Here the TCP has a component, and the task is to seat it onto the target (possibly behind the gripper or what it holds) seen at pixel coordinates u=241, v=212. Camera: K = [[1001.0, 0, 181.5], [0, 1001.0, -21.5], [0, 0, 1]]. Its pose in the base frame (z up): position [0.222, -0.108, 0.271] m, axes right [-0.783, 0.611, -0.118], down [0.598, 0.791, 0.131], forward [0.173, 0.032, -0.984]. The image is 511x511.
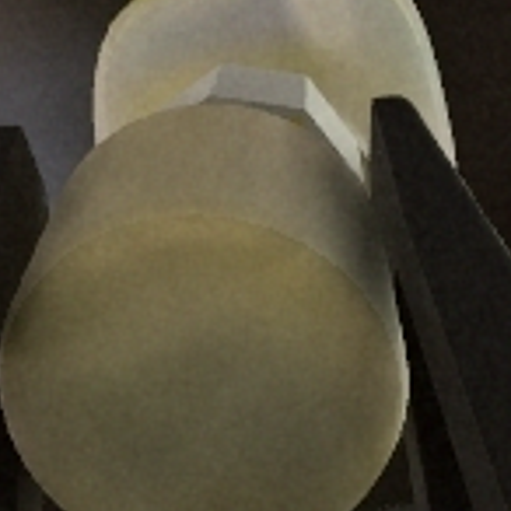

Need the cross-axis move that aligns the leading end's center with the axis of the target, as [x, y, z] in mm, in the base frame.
[-1.1, 1.6, 0.0]
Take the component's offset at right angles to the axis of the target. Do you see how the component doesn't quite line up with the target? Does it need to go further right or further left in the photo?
It needs to go further right.
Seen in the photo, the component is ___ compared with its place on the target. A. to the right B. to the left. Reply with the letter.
B
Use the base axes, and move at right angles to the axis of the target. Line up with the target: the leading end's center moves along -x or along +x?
-x
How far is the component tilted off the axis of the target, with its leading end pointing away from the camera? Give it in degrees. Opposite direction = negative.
-7.2
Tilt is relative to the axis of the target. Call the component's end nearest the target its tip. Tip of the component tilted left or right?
Left
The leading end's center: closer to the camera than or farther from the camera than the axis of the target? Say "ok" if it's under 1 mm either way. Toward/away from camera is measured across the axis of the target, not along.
ok
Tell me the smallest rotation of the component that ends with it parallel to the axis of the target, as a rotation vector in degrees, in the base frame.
[7, -3, 0]
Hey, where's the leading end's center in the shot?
[213, 262]
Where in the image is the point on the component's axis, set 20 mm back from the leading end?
[200, 394]
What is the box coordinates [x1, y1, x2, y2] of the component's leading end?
[47, 103, 384, 407]
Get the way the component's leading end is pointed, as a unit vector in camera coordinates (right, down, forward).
[0.08, -0.26, 0.96]
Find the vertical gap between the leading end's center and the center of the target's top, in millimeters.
15.7 mm
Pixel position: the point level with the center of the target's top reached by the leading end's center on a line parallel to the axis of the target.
[225, 206]
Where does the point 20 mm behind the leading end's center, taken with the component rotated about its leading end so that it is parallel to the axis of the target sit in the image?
[191, 364]
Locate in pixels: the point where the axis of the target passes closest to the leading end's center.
[232, 269]
